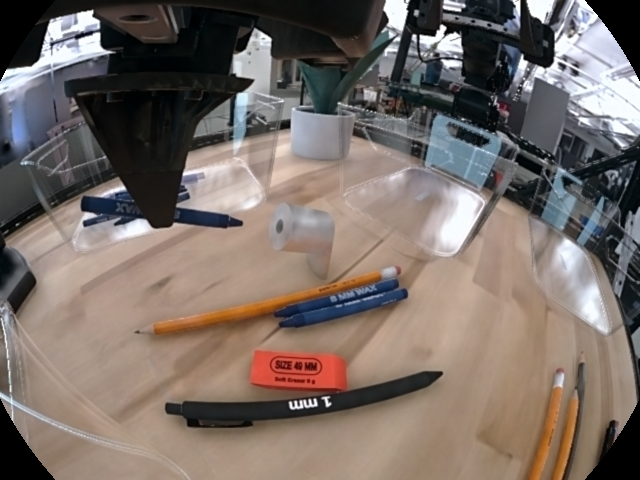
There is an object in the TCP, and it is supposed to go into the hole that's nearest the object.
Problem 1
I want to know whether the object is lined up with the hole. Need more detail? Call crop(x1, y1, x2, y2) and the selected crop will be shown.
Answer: crop(170, 160, 300, 290)
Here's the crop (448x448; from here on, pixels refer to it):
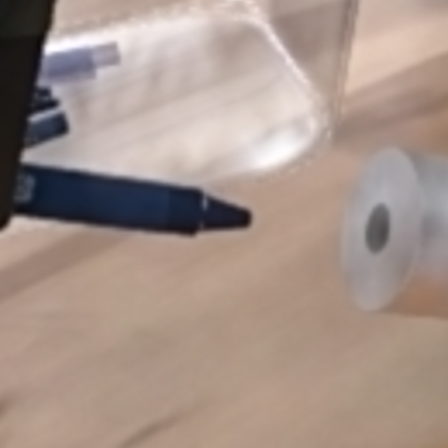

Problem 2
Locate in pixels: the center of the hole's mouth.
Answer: (377, 228)

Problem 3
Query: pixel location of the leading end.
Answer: (250, 219)

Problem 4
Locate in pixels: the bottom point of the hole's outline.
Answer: (373, 254)

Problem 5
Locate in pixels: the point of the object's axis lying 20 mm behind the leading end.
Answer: (131, 203)

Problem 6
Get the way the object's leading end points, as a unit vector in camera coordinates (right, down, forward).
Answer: [0.78, 0.09, 0.62]

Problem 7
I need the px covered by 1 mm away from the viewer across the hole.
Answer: 2.7

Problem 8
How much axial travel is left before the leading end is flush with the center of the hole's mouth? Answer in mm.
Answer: 22.7 mm

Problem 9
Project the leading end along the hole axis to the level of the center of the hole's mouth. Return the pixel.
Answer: (372, 237)

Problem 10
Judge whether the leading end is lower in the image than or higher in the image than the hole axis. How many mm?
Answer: 1.6 mm lower

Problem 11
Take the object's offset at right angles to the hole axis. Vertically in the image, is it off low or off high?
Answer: Low

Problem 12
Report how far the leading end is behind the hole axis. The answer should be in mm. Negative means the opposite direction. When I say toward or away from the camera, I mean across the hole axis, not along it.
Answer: 1.3

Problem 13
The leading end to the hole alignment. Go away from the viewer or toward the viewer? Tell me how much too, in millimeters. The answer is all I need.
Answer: 1.3 mm toward
